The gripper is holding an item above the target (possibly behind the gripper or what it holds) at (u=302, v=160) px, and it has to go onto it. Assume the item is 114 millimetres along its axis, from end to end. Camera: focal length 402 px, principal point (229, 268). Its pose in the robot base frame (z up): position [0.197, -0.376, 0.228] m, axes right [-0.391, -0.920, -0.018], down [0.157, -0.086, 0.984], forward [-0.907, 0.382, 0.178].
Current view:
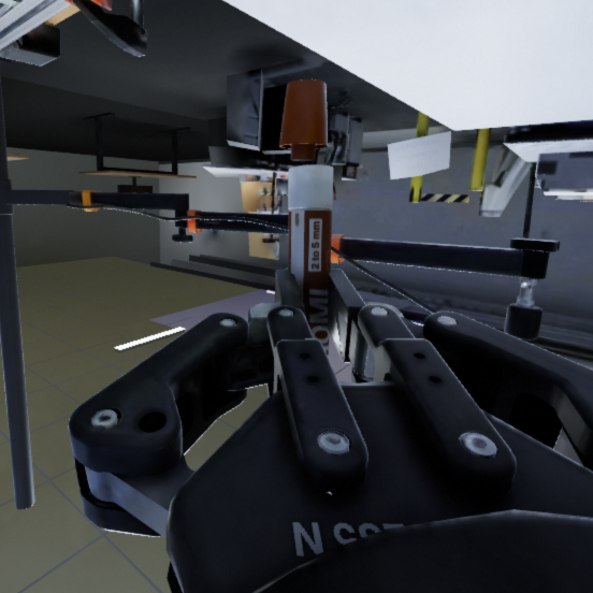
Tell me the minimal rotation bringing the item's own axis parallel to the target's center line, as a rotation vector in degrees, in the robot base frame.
[-3, -4, 0]
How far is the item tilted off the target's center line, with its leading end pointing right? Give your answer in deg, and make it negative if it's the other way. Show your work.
Leading end at (310, 168)
50 mm back along its center line: (308, 290)
If it were straight, that would be at (304, 288)
The difference has a component of 4.2 px right
At about 2.41 px/mm, that's 4.2 / 2.41 = 1.7 mm
Its tail end leans asin(1.7 / 50) = 2° that way, so its leading end points left
Final answer: -2
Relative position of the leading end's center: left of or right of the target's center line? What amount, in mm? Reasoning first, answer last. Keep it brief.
Leading end at (310, 168), target at (302, 160)
Gap along the axis ≈ 2.7 mm
Pushed straight on, it lands at (311, 161)
Its miss has a component of 8.5 px right
Scale that way ≈ 2.55 px/mm
Offset = 8.5 / 2.55 = 3.3 mm
Final answer: right, 3.3 mm
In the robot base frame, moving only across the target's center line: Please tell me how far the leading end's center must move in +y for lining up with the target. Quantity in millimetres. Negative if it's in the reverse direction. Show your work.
Move right ≈ -3.4 mm, along [-0.22, -0.98, 0.00]
Move away from the camera ≈ -4.9 mm, along [-0.98, 0.22, 0.00]
y: -3.4 × -0.98 + -4.9 × 0.22 = 2.3 mm
Final answer: 2.3
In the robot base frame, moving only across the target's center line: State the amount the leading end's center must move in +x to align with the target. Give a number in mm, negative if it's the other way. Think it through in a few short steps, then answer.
Move right ≈ -3.4 mm, along [-0.22, -0.98, 0.00]
Move away from the camera ≈ -4.9 mm, along [-0.98, 0.22, 0.00]
x: -3.4 × -0.22 + -4.9 × -0.98 = 5.6 mm
Final answer: 5.6
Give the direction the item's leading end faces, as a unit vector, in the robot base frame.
[-0.07, 0.05, -1.00]
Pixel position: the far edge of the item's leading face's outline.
(310, 171)
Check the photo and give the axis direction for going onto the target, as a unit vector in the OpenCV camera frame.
[0.02, -0.98, -0.18]
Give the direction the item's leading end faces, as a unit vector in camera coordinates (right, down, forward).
[0.00, -1.00, -0.09]
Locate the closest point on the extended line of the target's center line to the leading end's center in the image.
(302, 167)
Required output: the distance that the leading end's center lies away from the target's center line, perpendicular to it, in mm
5.9 mm
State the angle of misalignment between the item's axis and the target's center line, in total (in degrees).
5°
